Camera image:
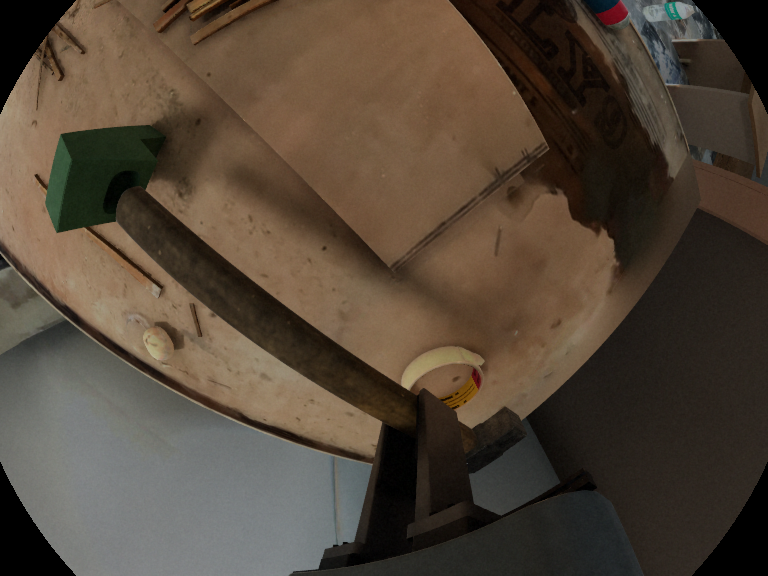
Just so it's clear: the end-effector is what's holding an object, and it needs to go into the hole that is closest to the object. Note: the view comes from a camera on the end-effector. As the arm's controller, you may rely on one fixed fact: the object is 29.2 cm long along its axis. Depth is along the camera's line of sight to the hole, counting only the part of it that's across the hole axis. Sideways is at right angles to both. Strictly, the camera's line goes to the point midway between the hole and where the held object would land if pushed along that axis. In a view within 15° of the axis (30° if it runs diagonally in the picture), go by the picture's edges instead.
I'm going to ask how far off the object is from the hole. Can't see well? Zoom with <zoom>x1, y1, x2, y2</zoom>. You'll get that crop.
<zoom>70, 150, 260, 340</zoom>
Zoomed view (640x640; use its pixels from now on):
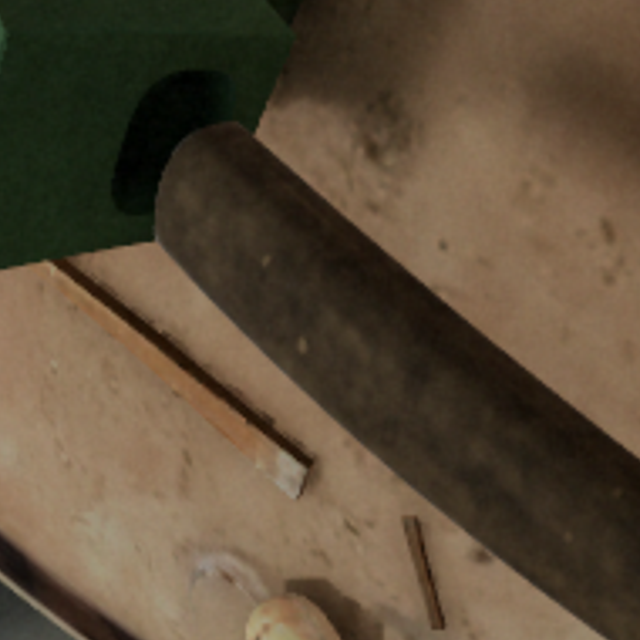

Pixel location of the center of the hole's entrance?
[173, 144]

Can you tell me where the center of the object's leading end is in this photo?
[188, 174]

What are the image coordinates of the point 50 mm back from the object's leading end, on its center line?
[370, 345]

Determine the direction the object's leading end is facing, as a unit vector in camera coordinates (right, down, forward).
[-0.76, -0.60, -0.26]

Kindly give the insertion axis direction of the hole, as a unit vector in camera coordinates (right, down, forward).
[-0.74, -0.66, -0.09]

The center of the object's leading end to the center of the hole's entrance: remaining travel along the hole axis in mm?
12 mm

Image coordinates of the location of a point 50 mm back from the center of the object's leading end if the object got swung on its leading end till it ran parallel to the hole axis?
[331, 363]

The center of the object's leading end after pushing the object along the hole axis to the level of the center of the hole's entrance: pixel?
[162, 136]

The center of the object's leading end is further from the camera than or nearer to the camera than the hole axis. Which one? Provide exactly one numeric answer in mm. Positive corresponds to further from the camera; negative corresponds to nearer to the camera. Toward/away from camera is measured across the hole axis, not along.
-4

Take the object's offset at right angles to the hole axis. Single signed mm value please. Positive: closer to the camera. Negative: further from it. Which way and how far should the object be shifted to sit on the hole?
-4

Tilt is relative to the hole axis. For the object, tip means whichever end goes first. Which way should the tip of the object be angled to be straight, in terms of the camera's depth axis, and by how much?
Away from the camera, 7.2°

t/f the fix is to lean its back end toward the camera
true

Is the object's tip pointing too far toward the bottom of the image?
Yes

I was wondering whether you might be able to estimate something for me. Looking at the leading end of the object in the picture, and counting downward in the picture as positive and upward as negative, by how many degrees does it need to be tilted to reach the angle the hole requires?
-7.7°
